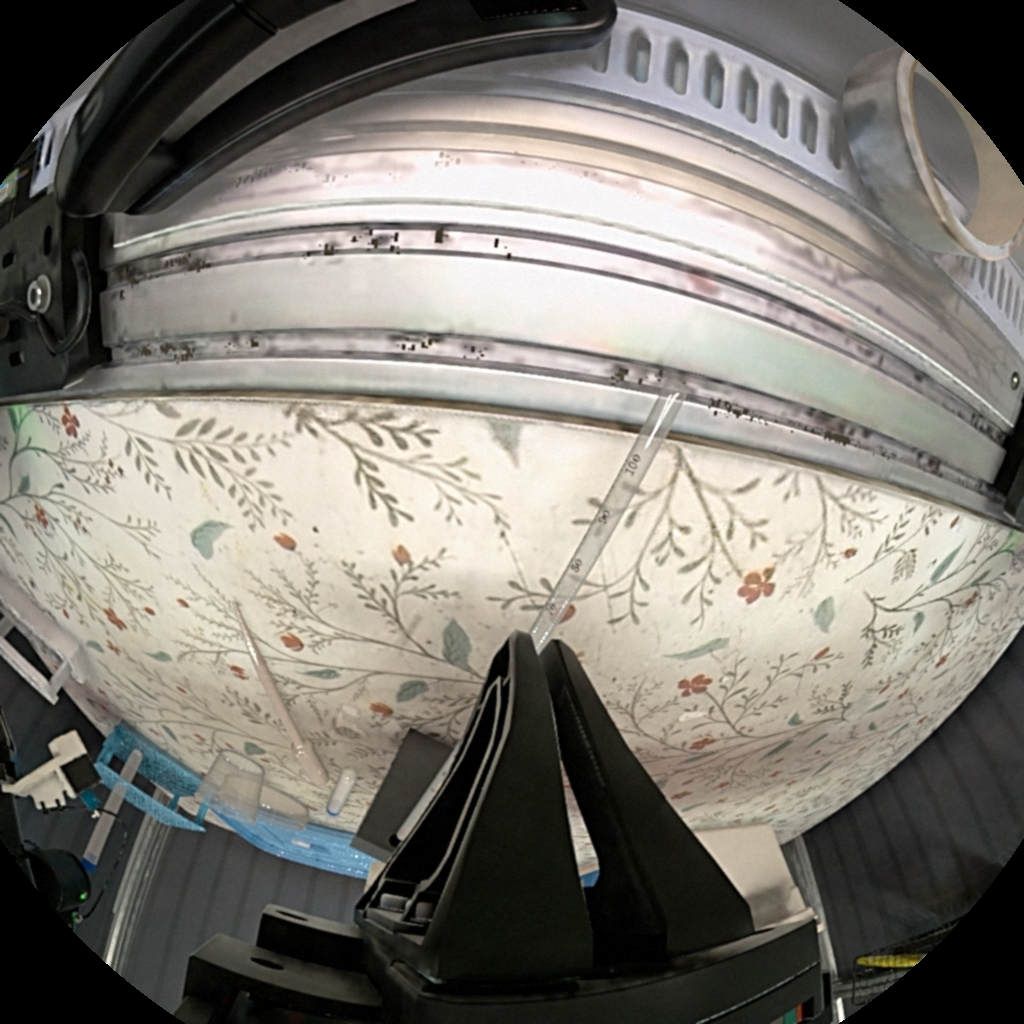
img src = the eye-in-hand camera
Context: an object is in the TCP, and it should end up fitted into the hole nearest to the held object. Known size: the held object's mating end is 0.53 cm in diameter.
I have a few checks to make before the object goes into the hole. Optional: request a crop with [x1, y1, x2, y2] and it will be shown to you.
[340, 790, 440, 890]
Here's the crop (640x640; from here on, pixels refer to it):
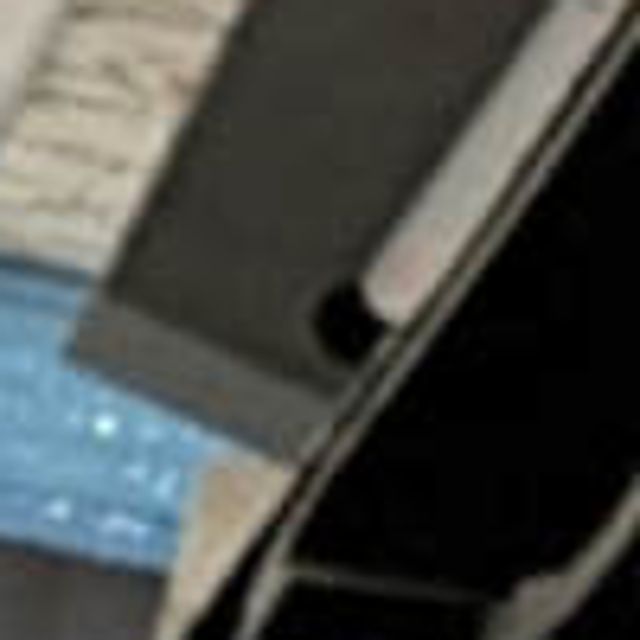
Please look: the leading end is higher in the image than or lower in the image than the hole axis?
higher
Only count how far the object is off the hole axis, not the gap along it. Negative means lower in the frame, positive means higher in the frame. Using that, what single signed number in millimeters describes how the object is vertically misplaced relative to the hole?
+3 mm
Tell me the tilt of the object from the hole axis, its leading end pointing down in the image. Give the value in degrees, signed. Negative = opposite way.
+9
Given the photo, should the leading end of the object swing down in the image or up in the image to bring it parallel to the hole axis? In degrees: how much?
9° up
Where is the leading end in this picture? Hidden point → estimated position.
(394, 298)
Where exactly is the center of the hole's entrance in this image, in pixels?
(361, 325)
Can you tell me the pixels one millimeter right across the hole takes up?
14.4
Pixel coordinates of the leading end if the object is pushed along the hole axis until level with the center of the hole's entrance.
(393, 299)
